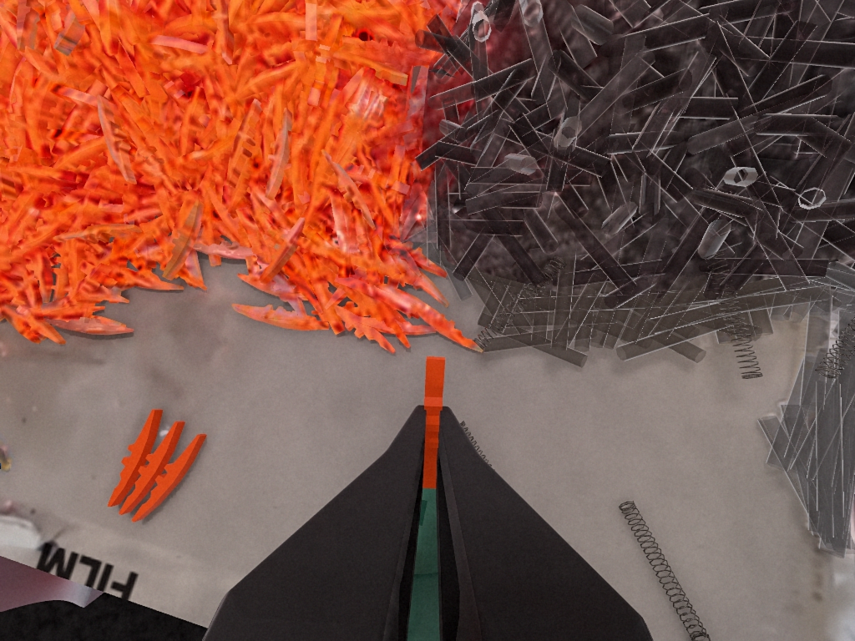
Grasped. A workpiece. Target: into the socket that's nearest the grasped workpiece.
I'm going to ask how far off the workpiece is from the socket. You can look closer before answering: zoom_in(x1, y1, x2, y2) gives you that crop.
zoom_in(320, 380, 530, 590)
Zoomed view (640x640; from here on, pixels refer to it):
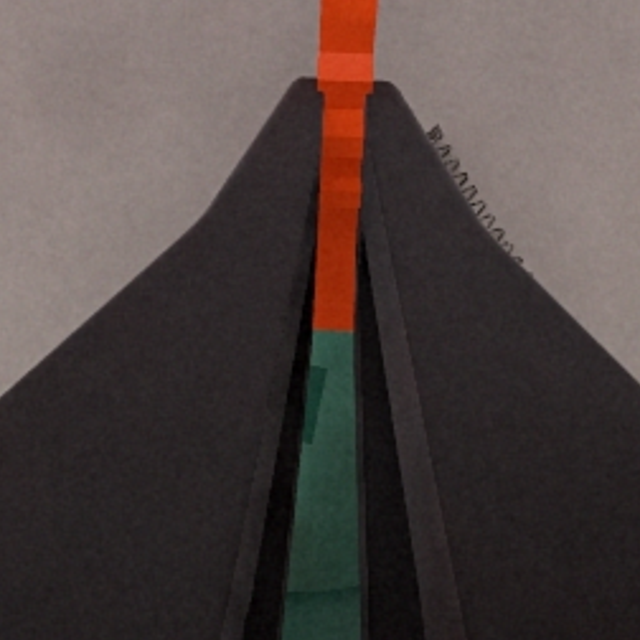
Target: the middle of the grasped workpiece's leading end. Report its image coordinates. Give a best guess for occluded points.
(331, 323)
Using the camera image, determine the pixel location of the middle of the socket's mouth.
(285, 396)
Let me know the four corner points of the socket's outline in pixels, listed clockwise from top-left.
(260, 353), (327, 368), (312, 444), (239, 427)
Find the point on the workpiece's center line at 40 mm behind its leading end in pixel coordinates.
(348, 10)
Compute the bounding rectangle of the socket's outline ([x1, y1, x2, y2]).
[239, 353, 327, 444]
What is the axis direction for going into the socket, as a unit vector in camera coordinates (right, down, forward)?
[-0.14, 0.96, 0.26]
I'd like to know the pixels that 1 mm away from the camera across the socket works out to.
6.6
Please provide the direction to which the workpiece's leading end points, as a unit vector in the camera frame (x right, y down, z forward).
[-0.04, 0.93, 0.37]
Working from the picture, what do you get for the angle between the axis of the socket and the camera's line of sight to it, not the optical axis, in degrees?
47°
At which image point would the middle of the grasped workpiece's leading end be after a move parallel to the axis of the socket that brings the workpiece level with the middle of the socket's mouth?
(314, 428)
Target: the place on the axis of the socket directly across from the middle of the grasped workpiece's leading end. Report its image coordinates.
(301, 294)
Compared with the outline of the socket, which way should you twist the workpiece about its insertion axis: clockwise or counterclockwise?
Twist it clockwise.
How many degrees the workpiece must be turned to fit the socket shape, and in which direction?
8° clockwise
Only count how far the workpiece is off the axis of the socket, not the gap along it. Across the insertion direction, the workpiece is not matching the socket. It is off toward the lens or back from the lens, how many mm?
Toward the lens, 4 mm.
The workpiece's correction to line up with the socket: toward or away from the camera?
Away
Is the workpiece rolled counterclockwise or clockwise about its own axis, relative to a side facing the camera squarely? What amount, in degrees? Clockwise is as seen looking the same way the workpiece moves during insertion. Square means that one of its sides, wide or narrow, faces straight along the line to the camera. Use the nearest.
counterclockwise, 2°
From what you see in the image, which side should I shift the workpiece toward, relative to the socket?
The left
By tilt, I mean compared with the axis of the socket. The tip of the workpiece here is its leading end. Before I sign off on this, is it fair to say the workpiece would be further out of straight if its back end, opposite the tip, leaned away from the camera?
No
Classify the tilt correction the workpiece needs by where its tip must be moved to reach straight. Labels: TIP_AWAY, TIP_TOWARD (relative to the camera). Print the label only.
TIP_TOWARD
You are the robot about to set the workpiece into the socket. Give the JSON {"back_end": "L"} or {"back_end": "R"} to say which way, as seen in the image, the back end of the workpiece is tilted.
{"back_end": "L"}
